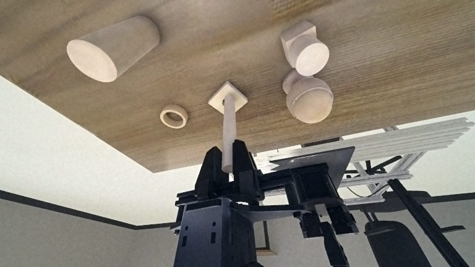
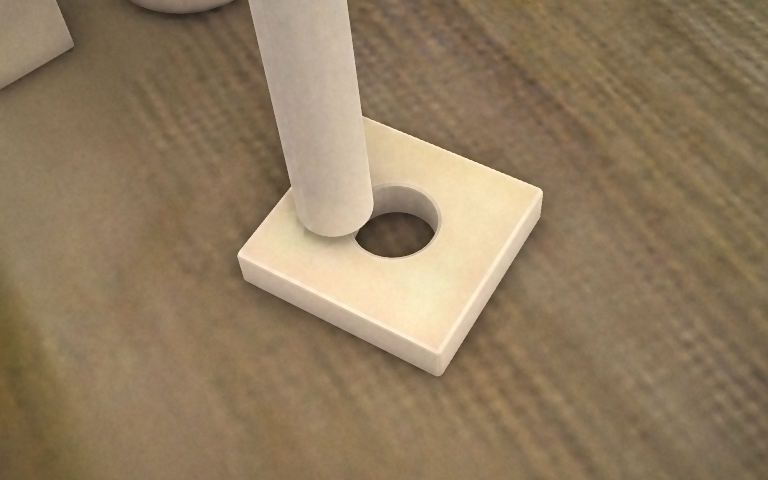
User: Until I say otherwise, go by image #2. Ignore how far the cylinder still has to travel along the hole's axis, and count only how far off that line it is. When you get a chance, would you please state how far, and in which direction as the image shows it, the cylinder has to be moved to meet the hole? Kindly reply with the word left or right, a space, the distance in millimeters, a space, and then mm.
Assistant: right 11 mm

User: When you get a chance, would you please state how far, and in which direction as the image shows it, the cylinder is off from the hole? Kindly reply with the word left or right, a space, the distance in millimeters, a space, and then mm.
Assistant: left 11 mm

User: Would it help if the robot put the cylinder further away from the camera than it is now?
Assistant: No

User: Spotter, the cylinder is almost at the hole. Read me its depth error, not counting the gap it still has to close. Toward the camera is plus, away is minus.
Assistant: -1 mm
